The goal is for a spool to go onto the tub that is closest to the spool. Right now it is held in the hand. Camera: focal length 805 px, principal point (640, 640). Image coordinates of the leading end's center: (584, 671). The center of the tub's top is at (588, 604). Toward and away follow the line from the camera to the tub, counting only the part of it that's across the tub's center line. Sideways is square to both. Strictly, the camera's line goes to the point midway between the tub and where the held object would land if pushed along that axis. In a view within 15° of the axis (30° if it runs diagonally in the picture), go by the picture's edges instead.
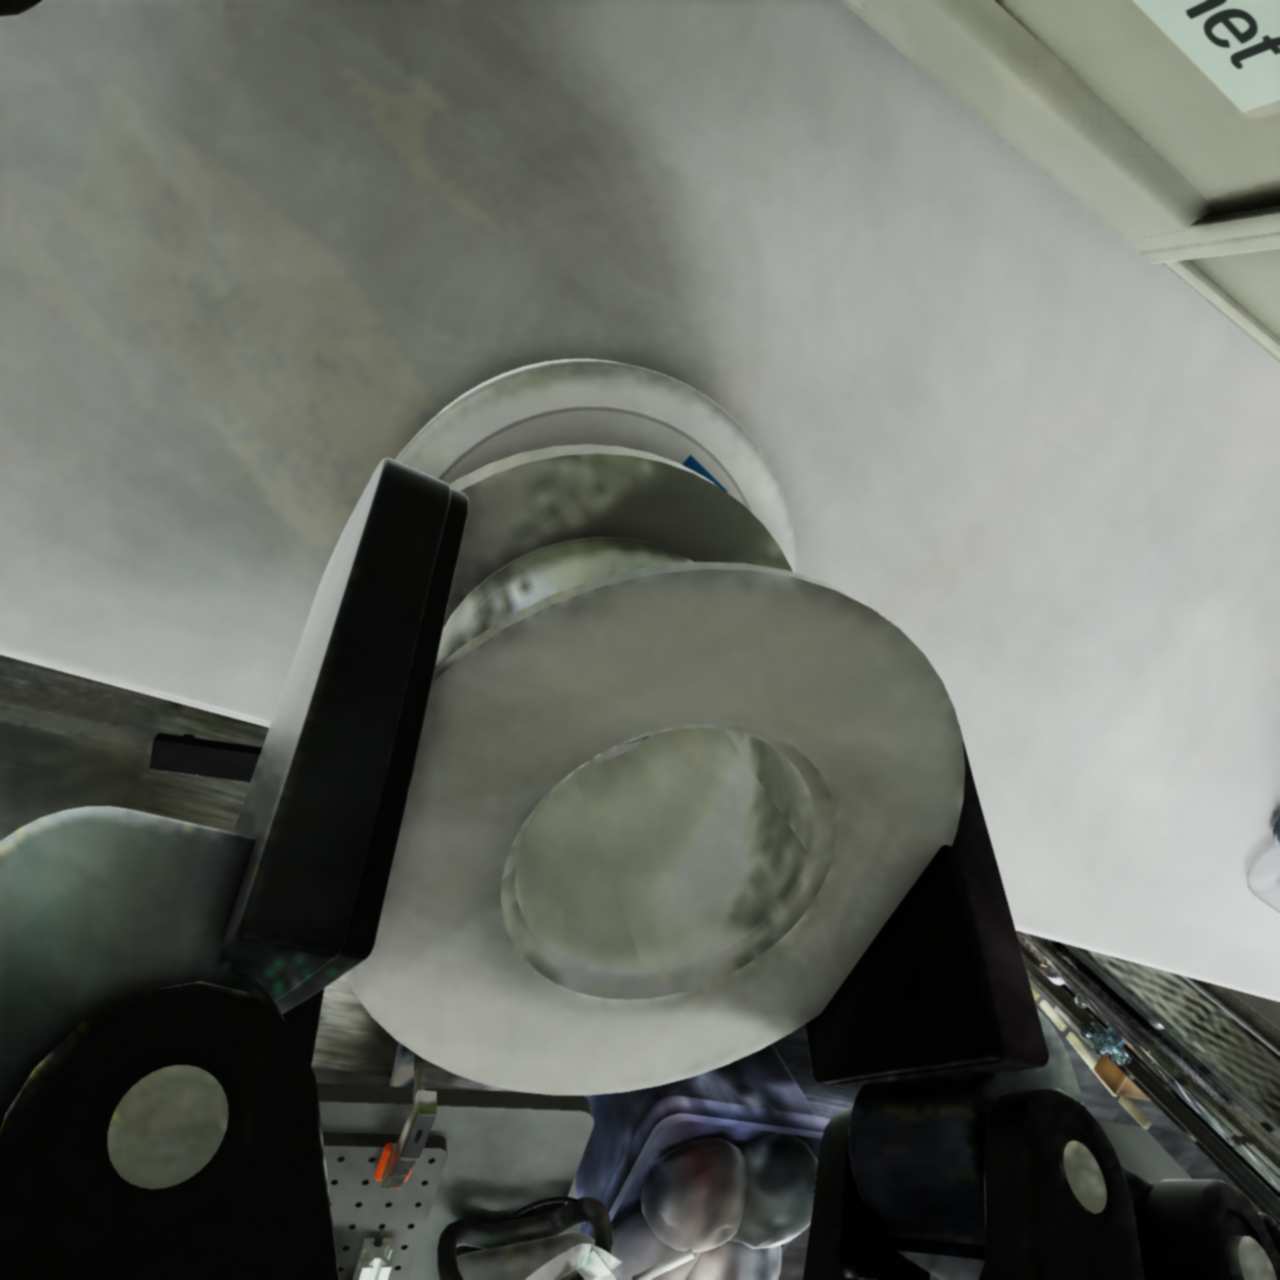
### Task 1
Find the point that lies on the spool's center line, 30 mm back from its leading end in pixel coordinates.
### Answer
(664, 826)
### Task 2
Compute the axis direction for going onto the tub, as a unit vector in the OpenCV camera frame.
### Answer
[-0.24, -0.32, 0.92]
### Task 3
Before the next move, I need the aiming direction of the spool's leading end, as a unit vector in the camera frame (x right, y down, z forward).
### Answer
[-0.29, -0.41, 0.87]
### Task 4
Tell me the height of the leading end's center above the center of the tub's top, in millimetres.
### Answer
20.5 mm
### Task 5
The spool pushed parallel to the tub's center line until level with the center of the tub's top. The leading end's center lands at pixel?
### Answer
(558, 620)
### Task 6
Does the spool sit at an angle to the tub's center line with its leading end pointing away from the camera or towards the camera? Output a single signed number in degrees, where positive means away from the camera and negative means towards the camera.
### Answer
-7
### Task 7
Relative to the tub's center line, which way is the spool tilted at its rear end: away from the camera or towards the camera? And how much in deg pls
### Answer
away, 7°
